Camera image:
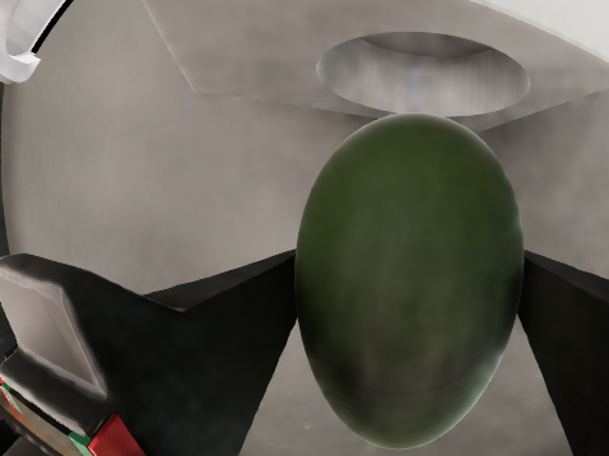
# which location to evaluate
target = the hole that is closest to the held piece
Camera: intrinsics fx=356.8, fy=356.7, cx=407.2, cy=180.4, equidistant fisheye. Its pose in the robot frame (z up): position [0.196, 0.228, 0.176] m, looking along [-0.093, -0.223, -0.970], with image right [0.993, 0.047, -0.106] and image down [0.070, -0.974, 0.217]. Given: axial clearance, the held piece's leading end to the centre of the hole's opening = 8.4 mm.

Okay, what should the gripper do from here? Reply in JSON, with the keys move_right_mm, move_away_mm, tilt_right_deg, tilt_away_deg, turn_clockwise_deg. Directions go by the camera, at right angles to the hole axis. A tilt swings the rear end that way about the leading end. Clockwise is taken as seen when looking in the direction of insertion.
{"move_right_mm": -0.4, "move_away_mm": -5.7, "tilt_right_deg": 0, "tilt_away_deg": 1, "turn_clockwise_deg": 0}
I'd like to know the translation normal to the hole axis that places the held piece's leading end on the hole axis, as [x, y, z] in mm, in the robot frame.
[0.0, 1.9, 5.4]
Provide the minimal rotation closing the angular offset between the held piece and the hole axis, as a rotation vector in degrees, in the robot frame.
[1, 0, 0]
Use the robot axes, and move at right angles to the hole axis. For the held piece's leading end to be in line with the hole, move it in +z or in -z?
+z
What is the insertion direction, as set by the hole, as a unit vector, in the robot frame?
[0.00, 0.94, -0.33]
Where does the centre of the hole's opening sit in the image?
(422, 85)
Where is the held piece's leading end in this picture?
(421, 117)
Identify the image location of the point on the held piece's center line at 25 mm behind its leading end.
(414, 200)
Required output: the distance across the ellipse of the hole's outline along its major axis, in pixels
214
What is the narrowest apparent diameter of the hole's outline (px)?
83
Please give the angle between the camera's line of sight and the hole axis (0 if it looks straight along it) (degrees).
68
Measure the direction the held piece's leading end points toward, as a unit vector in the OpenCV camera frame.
[0.08, -0.99, 0.13]
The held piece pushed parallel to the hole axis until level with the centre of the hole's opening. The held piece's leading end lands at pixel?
(423, 92)
